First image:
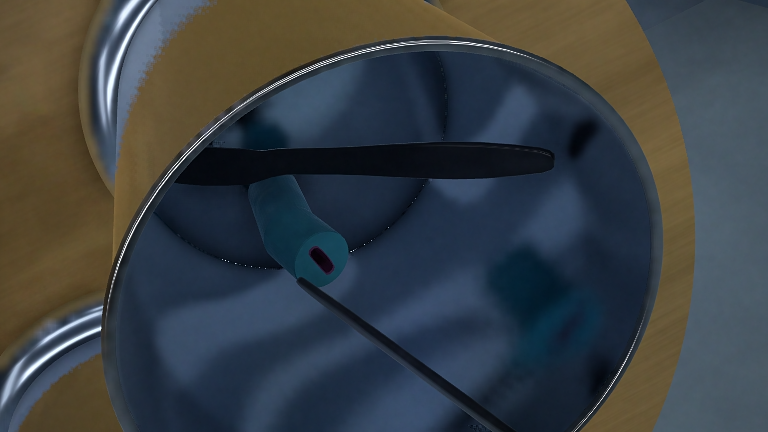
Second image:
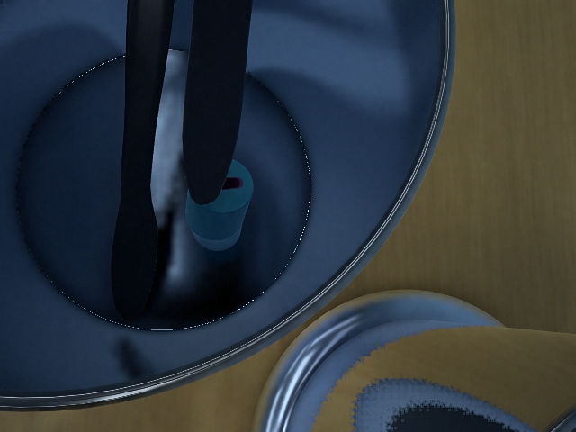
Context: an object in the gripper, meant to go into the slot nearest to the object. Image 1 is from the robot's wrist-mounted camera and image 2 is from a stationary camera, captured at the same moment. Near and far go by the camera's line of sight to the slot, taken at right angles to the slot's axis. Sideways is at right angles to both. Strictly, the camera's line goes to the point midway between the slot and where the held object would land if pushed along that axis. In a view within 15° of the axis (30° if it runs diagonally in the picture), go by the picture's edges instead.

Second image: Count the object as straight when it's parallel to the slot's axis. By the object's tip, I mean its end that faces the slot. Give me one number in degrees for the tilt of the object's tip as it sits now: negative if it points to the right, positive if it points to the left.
-3°
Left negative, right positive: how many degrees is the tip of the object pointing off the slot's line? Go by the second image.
3°
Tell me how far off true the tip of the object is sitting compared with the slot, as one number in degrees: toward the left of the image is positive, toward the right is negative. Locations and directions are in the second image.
-3°
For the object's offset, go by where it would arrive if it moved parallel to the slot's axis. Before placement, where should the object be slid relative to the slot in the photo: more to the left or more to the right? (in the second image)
It should be slid more to the right.
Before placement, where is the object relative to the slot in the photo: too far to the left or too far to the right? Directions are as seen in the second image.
It's too far to the left.
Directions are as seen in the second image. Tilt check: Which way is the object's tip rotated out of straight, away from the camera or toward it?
The tip is rotated 3° toward the camera.
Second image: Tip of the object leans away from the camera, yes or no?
No
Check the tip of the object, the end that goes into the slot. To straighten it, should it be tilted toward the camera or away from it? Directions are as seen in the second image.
Away from it
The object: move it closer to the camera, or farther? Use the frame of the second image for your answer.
Farther
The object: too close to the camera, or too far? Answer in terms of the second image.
Too close
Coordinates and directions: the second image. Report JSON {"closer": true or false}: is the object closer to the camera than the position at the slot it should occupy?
{"closer": true}
